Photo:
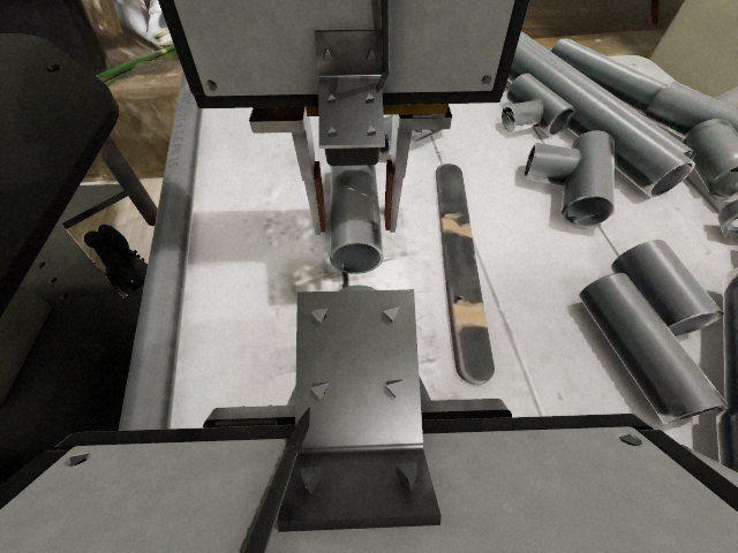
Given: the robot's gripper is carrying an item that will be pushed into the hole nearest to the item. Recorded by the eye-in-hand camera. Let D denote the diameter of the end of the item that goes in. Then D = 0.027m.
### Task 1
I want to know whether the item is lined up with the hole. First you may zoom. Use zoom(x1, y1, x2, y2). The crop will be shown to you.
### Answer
zoom(290, 210, 420, 340)
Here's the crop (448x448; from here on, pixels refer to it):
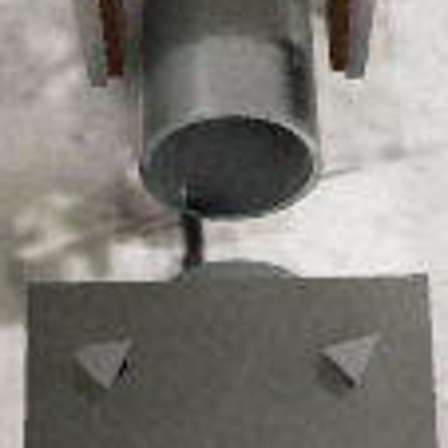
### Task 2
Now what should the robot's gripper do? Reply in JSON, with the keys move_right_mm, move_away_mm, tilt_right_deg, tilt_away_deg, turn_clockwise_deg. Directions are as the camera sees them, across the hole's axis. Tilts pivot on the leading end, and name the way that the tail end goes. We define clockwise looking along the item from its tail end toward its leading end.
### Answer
{"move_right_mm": -0.2, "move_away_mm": 1.7, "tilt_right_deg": 1, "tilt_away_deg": 5, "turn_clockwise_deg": 0}
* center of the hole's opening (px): [230, 166]
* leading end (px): [237, 308]
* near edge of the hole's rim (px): [229, 114]
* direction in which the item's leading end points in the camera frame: [-0.03, -0.78, 0.63]
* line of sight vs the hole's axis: 53°
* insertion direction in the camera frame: [-0.05, -0.83, 0.56]
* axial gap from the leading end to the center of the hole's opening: 30.1 mm
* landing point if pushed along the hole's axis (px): [231, 161]
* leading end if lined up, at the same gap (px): [236, 313]
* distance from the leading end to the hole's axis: 1.7 mm
